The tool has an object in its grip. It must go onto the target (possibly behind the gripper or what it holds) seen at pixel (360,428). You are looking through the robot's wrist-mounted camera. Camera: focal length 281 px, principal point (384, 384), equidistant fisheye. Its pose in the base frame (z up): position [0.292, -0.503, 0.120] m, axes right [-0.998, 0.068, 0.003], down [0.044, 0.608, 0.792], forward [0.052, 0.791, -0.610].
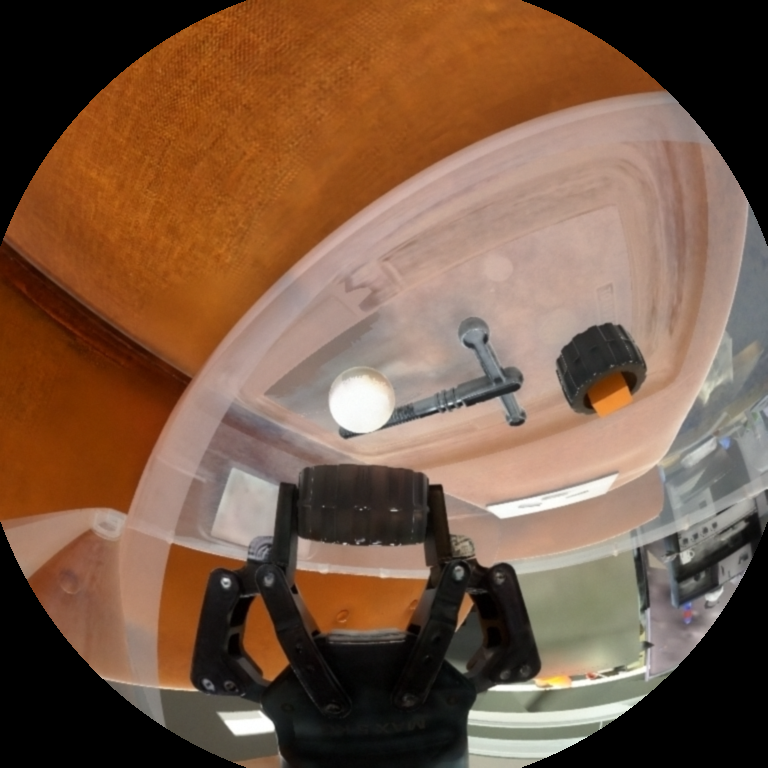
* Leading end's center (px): (364, 476)
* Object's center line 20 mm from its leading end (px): (362, 518)
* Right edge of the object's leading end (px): (427, 478)
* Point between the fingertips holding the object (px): (360, 484)
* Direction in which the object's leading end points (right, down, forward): [0.02, -0.87, 0.49]
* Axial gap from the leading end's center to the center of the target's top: 26 mm
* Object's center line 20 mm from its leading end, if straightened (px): (363, 517)
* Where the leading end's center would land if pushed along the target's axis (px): (365, 429)

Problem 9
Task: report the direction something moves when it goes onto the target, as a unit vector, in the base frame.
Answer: [0.00, 0.00, -1.00]

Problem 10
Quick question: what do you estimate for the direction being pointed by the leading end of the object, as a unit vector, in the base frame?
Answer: [-0.03, -0.15, -0.99]

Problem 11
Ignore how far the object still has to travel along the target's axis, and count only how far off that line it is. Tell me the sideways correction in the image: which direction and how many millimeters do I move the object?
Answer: Left, 3 mm

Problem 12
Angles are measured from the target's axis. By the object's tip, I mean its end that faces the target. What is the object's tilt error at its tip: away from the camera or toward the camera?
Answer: The tip is off by 9° toward the camera.

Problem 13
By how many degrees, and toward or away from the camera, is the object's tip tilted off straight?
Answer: 9 degrees, toward the camera.

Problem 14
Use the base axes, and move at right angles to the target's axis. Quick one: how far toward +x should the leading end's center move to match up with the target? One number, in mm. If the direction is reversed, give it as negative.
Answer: 3
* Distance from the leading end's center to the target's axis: 3 mm
